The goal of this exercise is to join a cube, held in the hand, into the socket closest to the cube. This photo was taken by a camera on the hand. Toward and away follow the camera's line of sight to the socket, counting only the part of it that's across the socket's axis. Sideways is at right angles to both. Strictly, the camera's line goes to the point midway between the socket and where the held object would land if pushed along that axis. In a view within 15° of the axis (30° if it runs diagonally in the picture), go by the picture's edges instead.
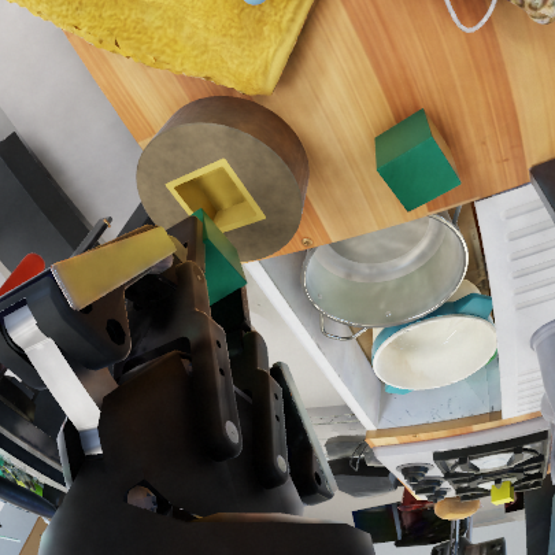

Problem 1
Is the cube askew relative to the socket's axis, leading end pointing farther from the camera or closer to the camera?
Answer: farther
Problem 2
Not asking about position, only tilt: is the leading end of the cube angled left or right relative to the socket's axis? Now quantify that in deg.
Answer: left, 16°
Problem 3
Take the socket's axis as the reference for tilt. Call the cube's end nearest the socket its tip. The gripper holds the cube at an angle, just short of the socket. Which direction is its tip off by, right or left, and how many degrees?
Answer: Left, 16 degrees
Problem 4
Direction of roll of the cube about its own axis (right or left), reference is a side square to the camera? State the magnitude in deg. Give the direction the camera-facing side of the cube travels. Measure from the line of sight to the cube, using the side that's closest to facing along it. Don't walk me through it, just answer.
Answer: left, 30°
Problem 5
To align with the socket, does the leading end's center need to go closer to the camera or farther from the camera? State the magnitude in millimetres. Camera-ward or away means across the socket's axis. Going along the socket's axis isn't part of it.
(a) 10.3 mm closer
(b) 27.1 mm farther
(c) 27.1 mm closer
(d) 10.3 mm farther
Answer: a
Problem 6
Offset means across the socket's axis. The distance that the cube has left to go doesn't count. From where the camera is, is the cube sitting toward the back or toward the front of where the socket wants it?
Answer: back
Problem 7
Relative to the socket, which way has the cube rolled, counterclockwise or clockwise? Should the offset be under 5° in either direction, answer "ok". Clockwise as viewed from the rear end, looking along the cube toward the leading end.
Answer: ok
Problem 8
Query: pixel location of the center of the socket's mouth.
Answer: (214, 201)
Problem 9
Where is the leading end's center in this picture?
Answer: (194, 245)
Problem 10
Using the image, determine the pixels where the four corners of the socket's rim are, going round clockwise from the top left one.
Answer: (173, 187), (222, 165), (257, 215), (208, 231)
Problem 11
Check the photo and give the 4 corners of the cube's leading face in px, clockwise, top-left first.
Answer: (151, 241), (201, 206), (237, 249), (188, 281)
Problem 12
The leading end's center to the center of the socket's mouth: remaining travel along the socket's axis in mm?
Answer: 23.3 mm
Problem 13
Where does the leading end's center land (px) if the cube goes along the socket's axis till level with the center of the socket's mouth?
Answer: (209, 215)
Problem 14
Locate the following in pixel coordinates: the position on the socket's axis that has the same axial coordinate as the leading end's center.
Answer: (199, 232)
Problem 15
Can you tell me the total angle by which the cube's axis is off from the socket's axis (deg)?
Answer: 28°
